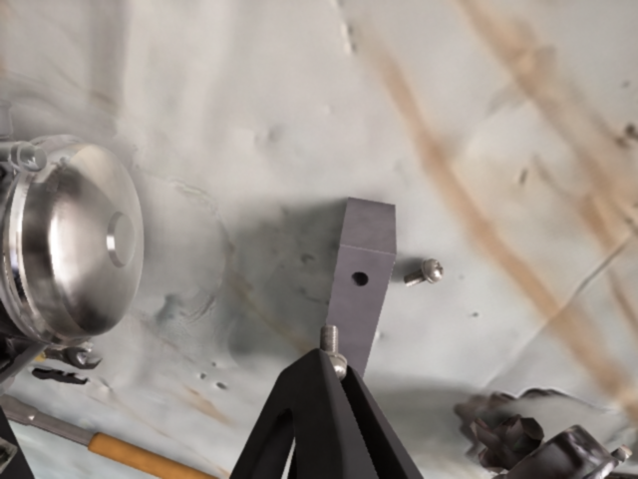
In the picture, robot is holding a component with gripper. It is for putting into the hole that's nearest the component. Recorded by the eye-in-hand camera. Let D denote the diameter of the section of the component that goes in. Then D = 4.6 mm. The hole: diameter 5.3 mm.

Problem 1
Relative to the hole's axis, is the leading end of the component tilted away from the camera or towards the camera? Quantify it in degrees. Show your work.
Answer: If it were straight, the component would be seen about 44° from end-on
It's seen about 51° from end-on
Its rear end leans 51 - 44 = 7° away from the camera, so its leading end points towards the camera
=> 7° towards
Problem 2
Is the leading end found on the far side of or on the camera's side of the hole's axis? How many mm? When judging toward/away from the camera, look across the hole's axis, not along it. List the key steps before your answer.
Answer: Leading end at (329, 329), hole at (359, 279)
Gap along the axis ≈ 20.5 mm
Pushed straight in, it lands at (337, 281)
Its miss has a component of 5.8 px away from the camera
Scale that way ≈ 2.63 px/mm
Offset = 5.8 / 2.63 = 2.2 mm
=> 2.2 mm to the far side
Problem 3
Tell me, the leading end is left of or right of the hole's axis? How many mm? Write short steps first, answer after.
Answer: Leading end at (329, 329), hole at (359, 279)
Gap along the axis ≈ 20.5 mm
Pushed straight in, it lands at (337, 281)
Its miss has a component of 21.7 px left
Scale that way ≈ 3.31 px/mm
Offset = 21.7 / 3.31 = 6.6 mm
=> 6.6 mm left
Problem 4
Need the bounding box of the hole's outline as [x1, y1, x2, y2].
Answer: [350, 271, 368, 286]
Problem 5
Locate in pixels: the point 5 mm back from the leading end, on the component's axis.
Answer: (328, 345)
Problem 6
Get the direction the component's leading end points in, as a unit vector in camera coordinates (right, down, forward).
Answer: [0.04, -0.63, 0.77]
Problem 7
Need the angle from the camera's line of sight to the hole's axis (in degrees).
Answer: 37
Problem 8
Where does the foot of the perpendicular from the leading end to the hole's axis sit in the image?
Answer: (354, 326)
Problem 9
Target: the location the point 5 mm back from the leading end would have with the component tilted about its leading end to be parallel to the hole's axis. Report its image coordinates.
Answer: (326, 343)
